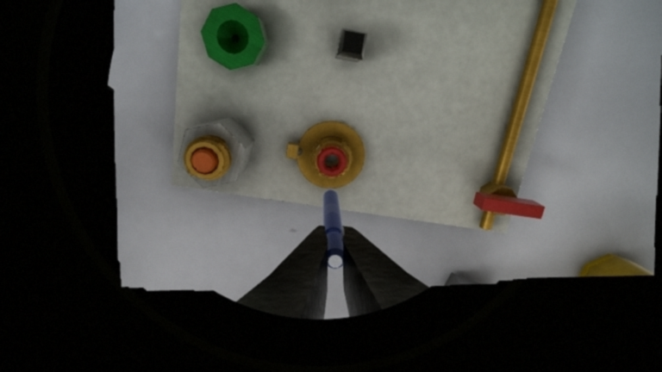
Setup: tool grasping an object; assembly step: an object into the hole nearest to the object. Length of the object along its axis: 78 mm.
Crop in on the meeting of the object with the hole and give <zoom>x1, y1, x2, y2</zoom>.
<zoom>280, 120, 380, 220</zoom>
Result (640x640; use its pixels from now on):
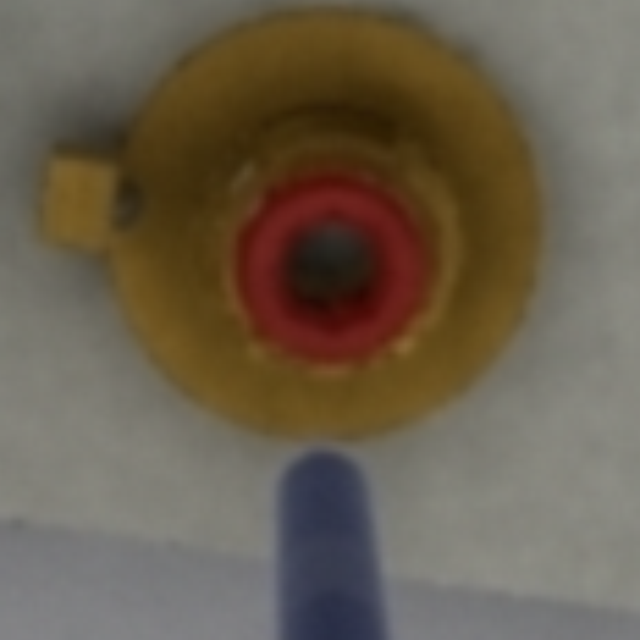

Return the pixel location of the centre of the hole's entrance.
[331, 272]

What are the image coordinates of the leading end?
[320, 456]

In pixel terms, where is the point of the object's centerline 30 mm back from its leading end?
[329, 584]

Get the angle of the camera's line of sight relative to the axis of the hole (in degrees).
12°

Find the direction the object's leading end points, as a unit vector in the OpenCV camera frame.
[-0.02, -0.29, 0.96]

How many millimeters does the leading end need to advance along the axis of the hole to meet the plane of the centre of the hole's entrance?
Unclear from nearly end-on: roughly 24 to 47 mm. A side view would settle it.

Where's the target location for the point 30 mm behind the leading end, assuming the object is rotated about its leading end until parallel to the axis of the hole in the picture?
[332, 575]

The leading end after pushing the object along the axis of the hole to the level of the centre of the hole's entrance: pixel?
[311, 373]

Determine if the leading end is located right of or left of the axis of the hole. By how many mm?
Left, 1.9 mm

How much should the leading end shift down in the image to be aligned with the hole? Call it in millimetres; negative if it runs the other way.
-9.6

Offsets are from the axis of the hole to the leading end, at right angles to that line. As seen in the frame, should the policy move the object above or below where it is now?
Above

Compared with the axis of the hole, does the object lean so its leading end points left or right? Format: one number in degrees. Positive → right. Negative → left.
0

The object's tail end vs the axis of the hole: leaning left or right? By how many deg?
0°

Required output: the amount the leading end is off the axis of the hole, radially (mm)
9.8 mm
